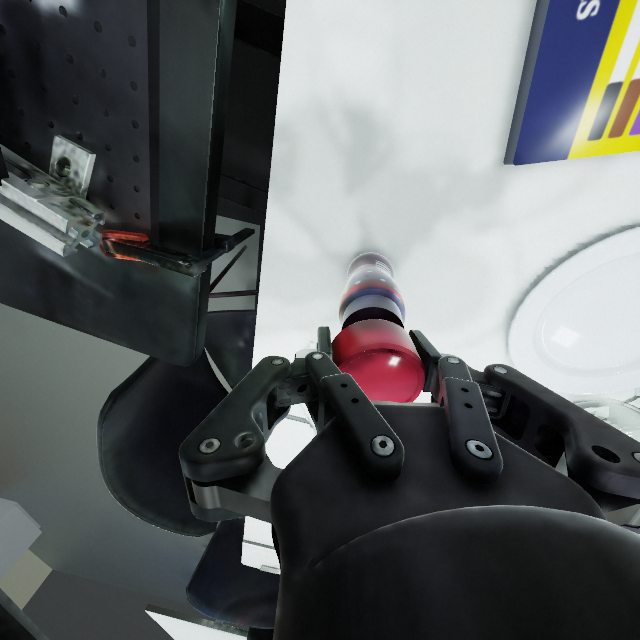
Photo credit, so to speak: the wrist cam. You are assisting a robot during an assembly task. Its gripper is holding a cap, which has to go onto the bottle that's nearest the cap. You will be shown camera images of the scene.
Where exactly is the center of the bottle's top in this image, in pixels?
(372, 334)
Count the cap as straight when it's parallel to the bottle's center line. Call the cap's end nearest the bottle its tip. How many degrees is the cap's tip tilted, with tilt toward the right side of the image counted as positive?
-6°
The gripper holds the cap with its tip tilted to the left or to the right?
The tip is tilted to the left.
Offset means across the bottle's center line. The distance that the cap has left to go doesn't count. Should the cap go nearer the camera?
Yes
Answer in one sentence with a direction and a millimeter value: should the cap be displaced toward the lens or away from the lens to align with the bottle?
It should be displaced 3.2 mm toward the lens.
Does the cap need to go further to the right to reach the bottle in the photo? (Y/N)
Y
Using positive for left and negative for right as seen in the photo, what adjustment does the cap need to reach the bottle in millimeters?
-2.1 mm
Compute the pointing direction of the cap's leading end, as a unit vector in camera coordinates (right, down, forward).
[0.04, -0.50, 0.87]
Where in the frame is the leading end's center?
(370, 354)
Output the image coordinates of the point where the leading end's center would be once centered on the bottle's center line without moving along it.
(373, 350)
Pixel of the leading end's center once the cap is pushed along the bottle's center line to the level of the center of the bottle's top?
(369, 338)
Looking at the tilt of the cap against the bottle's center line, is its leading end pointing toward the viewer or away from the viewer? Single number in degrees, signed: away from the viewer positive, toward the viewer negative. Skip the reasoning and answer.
+1
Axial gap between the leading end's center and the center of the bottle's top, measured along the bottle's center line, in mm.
16.7 mm
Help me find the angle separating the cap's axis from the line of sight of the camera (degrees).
38°
